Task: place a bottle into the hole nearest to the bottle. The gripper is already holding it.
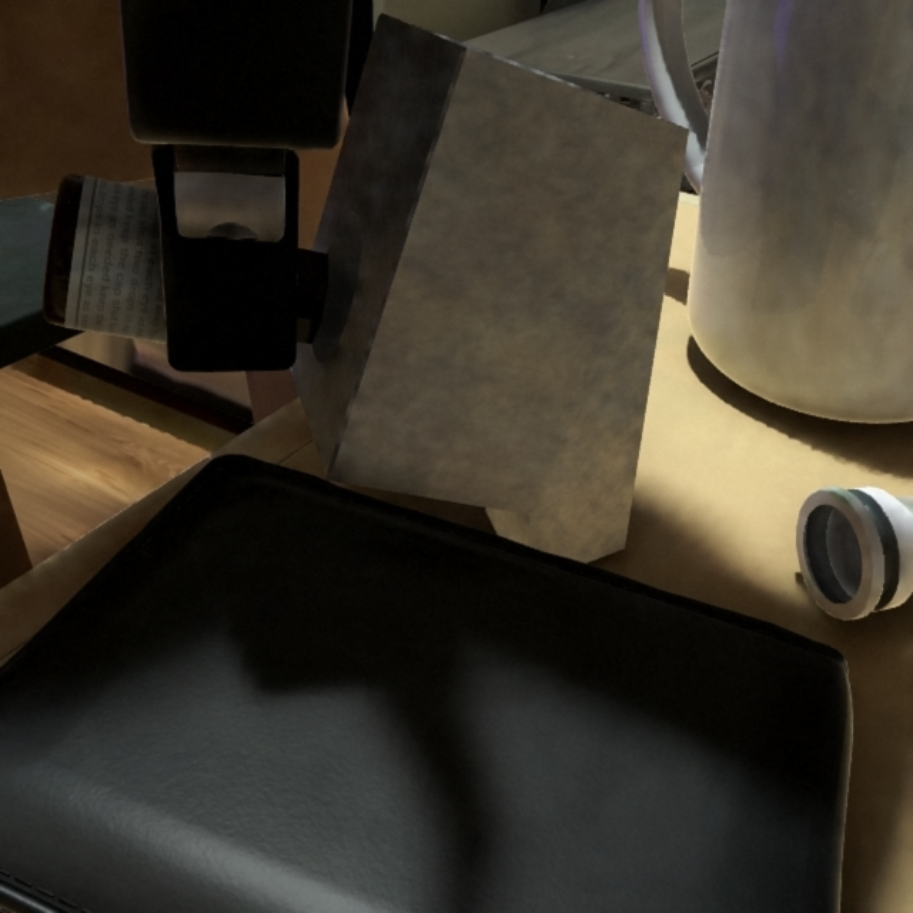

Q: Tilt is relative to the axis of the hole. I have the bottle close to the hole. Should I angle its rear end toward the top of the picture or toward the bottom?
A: Top
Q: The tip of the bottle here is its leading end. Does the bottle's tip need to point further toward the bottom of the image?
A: Yes
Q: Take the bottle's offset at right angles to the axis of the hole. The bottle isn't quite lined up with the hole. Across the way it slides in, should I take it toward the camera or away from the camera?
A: toward
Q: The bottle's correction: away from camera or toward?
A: Toward the camera.
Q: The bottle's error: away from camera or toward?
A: Away from the camera.
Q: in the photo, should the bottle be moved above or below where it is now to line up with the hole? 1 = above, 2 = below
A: 1
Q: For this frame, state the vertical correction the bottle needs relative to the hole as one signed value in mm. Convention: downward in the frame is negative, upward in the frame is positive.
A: +3 mm
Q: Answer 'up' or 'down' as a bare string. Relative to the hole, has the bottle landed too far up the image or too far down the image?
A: down
